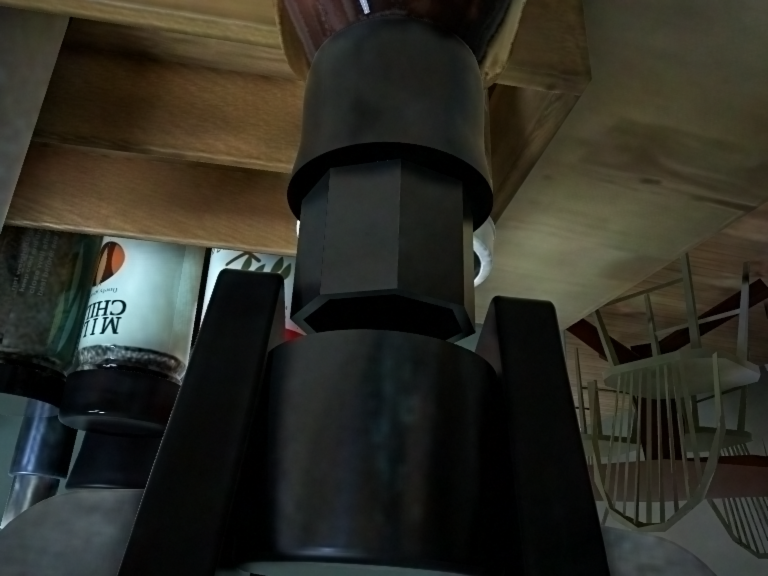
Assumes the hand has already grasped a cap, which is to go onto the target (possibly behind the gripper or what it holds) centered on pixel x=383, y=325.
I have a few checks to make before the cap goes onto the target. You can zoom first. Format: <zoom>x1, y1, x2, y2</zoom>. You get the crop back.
<zoom>190, 126, 640, 576</zoom>
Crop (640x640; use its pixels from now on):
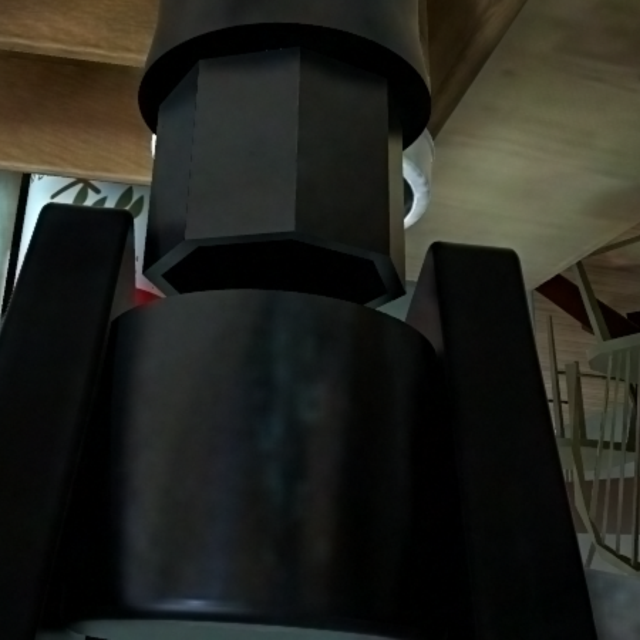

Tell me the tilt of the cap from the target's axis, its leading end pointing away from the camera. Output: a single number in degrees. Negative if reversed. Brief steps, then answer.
Leading end at (268, 359)
10 mm back along its center line: (260, 488)
If it were straight, that would be at (263, 490)
The difference has a component of 1.5 px nearer to the camera
At about 2.05 px/mm, that's 1.5 / 2.05 = 0.7 mm
Its rear end leans asin(0.7 / 10) = 4° that way, so its leading end points further from the camera
Final answer: 4

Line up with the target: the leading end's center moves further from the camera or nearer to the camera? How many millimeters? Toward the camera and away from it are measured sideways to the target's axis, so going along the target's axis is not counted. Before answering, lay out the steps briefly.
Leading end at (268, 359), target at (275, 284)
Gap along the axis ≈ 6.5 mm
Pushed straight on, it lands at (272, 281)
Its miss has a component of 2.5 px nearer to the camera
Scale that way ≈ 4.39 px/mm
Offset = 2.5 / 4.39 = 0.6 mm
Final answer: further, 0.6 mm

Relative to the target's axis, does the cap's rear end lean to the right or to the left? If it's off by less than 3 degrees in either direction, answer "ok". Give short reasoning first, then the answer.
Leading end at (268, 359)
10 mm back along its center line: (260, 488)
If it were straight, that would be at (263, 490)
The difference has a component of 2.8 px to the left
At about 13.65 px/mm, that's 2.8 / 13.65 = 0.2 mm
Its rear end leans asin(0.2 / 10) = 1° that way, so its leading end points to the right
Final answer: ok

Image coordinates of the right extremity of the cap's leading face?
(436, 369)

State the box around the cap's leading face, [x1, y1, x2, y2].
[102, 289, 436, 410]

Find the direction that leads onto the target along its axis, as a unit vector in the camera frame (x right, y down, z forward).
[0.04, -0.91, 0.41]

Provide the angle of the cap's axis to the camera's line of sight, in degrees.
70 degrees

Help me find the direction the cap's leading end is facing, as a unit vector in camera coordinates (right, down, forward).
[0.06, -0.88, 0.47]

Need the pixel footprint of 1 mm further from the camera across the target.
4.4

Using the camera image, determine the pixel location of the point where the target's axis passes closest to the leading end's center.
(272, 361)
